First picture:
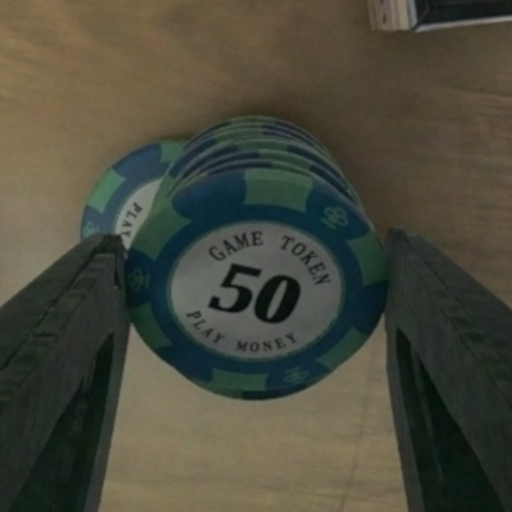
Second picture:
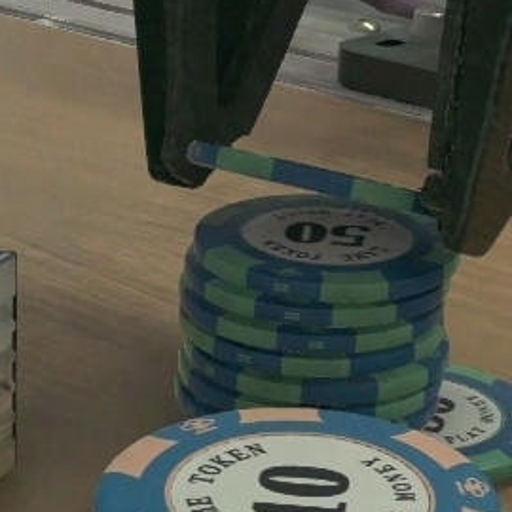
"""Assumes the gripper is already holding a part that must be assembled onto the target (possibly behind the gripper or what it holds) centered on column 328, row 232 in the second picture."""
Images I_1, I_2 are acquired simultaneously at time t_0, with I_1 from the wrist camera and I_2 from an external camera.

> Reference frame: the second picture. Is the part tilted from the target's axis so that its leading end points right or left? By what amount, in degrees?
9° left
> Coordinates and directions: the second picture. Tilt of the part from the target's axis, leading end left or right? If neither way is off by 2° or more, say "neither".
Left
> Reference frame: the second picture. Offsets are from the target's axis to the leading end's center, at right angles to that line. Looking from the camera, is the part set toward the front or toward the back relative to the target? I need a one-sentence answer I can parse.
It is set toward the front.
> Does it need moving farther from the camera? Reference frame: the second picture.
Yes.
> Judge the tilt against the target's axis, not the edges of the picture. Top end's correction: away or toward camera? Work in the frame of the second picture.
toward
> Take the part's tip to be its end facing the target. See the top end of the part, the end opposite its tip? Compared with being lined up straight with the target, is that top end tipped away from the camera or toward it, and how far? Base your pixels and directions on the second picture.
Away from the camera, 18 degrees.
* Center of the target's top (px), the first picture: (257, 283)
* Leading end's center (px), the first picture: (256, 278)
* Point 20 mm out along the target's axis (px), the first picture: (257, 346)
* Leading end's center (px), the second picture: (320, 193)
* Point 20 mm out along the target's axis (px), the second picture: (337, 102)
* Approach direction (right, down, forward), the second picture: [-0.09, 0.94, 0.33]
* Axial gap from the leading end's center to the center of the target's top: 7.2 mm
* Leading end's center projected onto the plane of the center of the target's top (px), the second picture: (317, 239)
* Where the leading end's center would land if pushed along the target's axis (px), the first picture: (256, 260)
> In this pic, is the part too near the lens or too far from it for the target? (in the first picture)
Too near
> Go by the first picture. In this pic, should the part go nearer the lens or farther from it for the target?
Farther
